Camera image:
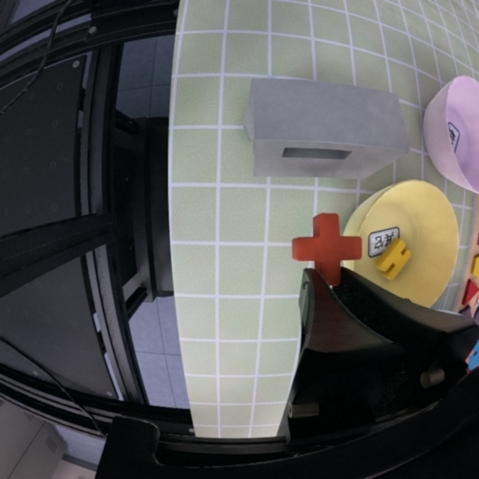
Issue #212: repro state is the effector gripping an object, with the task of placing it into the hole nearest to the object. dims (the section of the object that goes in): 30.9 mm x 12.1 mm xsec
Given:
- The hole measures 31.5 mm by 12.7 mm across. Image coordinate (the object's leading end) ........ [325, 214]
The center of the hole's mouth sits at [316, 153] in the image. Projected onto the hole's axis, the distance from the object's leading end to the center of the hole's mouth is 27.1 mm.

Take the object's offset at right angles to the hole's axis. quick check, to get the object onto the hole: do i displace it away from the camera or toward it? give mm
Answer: toward the camera, 9.5 mm
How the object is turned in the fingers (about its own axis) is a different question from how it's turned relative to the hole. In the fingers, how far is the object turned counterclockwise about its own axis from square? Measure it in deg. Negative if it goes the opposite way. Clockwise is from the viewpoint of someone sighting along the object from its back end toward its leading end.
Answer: 2
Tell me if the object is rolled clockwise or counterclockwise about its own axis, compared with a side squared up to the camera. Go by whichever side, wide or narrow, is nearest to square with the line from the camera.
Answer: Clockwise
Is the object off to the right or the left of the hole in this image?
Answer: The right
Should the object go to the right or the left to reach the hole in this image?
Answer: The left
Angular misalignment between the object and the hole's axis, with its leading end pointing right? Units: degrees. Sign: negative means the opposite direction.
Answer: -1
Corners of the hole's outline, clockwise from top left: [284, 147], [353, 151], [343, 159], [281, 157]
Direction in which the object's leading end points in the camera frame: [-0.02, -1.00, 0.04]
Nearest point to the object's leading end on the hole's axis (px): [320, 211]
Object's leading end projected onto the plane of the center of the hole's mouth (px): [321, 160]
